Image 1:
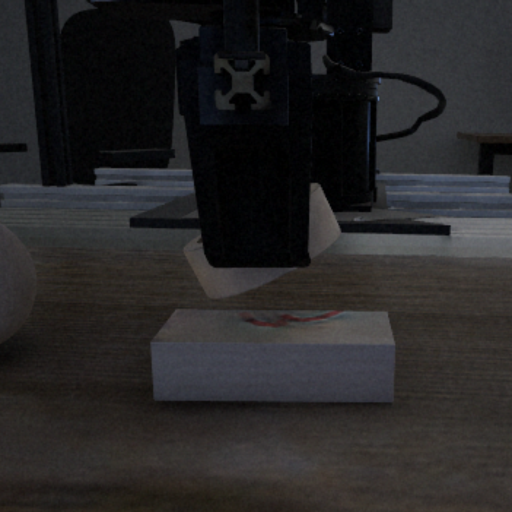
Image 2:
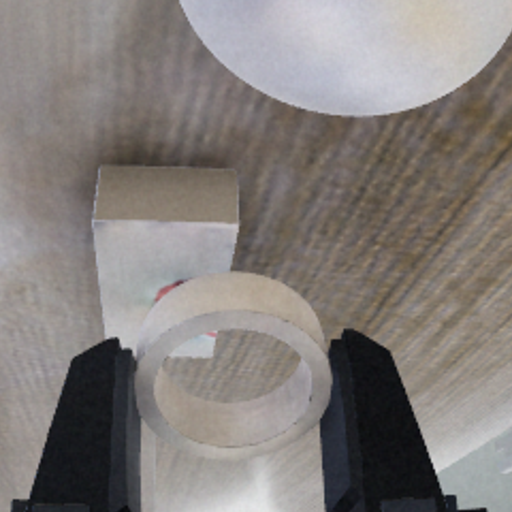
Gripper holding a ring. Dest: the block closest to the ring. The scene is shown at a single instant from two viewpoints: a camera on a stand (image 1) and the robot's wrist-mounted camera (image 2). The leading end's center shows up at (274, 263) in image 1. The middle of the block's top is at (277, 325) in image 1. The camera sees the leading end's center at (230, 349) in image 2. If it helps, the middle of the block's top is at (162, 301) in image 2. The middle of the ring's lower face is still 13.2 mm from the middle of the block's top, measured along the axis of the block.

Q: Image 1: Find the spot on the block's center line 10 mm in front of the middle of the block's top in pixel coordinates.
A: (277, 288)
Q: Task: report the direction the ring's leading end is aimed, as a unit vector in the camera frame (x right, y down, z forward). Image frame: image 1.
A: [0.41, 0.87, 0.27]
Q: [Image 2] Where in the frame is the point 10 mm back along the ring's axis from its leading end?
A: (232, 378)
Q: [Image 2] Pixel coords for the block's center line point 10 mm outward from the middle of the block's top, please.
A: (161, 338)
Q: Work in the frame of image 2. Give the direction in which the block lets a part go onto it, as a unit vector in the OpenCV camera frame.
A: [-0.03, -0.92, 0.40]
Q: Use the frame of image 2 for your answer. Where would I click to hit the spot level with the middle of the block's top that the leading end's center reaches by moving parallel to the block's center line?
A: (229, 299)
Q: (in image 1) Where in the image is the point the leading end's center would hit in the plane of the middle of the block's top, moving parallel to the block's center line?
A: (275, 308)
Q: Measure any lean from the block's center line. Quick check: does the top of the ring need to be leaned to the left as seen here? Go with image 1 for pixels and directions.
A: No.
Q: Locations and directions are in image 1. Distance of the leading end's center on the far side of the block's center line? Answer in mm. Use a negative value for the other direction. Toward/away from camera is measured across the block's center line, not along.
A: 15.7
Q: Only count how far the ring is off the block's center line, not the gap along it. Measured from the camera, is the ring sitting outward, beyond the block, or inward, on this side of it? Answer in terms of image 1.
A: Outward
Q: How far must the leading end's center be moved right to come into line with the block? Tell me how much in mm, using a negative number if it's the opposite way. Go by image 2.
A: -15.7
